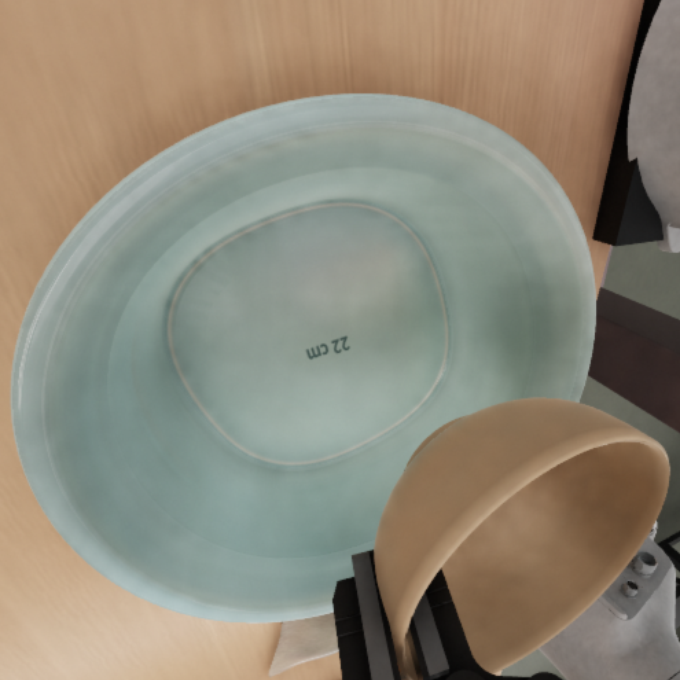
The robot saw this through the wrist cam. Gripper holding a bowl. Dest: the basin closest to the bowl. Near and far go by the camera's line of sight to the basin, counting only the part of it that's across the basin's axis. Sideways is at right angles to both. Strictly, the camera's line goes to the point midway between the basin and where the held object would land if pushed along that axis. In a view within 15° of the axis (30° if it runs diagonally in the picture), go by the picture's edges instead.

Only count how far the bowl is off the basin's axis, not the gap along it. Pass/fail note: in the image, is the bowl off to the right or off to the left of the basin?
Off to the right
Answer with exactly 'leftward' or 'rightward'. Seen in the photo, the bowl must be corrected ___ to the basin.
leftward
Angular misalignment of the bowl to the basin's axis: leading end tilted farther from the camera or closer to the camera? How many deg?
Closer, 0.8 degrees
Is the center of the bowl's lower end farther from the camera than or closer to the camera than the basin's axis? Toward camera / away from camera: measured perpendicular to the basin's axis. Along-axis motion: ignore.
Farther
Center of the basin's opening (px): x=389, y=429
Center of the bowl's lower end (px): x=457, y=467
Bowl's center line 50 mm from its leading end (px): x=543, y=567
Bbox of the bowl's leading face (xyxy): [401, 414, 508, 515]
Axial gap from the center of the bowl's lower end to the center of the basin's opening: 27.7 mm
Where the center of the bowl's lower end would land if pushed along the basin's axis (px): x=425, y=428
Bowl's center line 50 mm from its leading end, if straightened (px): x=542, y=566
